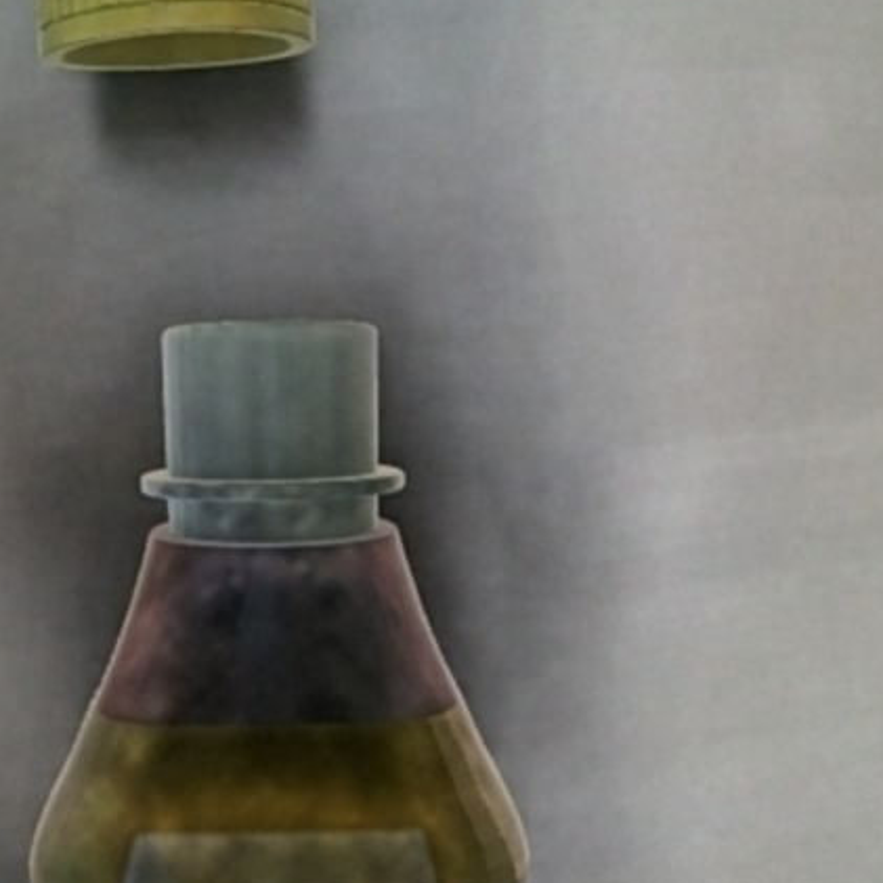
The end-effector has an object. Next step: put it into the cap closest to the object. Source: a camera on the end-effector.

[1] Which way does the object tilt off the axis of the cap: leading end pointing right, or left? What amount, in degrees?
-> Right, 1 degree
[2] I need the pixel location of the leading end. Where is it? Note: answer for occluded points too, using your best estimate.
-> [269, 326]
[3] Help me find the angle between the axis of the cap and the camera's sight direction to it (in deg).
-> 81 degrees
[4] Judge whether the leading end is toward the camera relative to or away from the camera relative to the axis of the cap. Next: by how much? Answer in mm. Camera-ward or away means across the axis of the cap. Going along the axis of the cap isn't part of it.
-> Away, 2.2 mm
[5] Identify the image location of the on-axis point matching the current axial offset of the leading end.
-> [189, 331]
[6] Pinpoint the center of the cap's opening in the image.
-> [177, 50]
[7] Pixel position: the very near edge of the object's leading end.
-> [274, 319]
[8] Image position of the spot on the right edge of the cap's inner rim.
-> [293, 46]
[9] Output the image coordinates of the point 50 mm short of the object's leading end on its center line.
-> [277, 717]
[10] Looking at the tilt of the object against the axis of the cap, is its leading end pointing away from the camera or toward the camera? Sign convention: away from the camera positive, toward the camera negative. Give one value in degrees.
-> +11
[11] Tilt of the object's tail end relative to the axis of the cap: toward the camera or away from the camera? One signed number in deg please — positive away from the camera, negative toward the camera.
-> -11
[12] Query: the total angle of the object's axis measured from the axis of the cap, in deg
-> 11 degrees
